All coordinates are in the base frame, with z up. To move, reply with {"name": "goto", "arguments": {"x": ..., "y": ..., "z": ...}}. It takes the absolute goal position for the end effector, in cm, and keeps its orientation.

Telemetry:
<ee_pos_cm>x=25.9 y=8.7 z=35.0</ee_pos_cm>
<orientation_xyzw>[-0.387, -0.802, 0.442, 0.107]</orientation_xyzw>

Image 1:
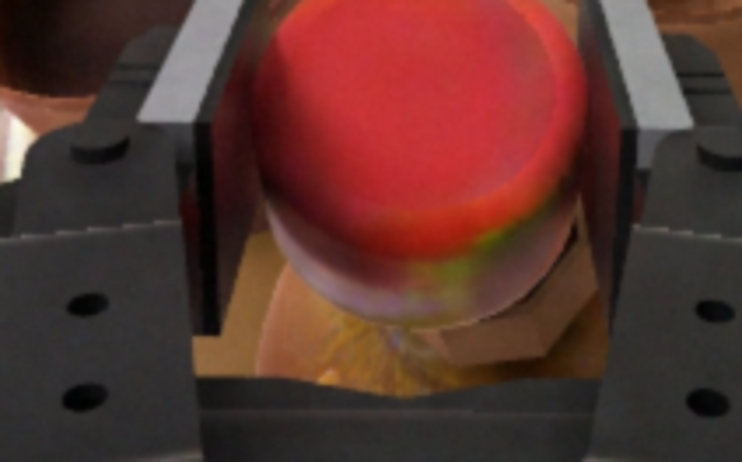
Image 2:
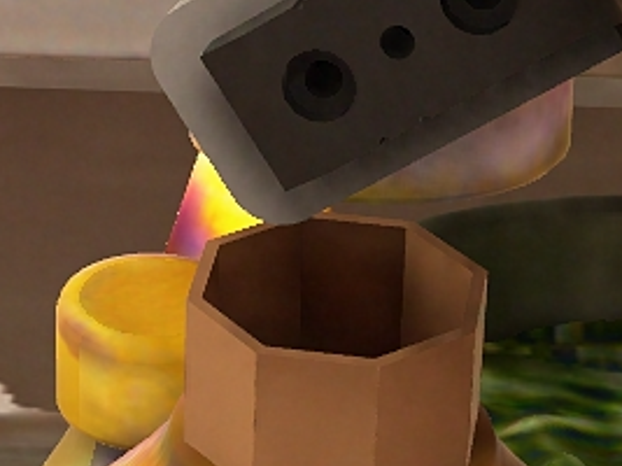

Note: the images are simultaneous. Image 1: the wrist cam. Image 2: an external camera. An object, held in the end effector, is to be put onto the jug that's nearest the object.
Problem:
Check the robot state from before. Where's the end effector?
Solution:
x=25.9 y=8.7 z=35.0
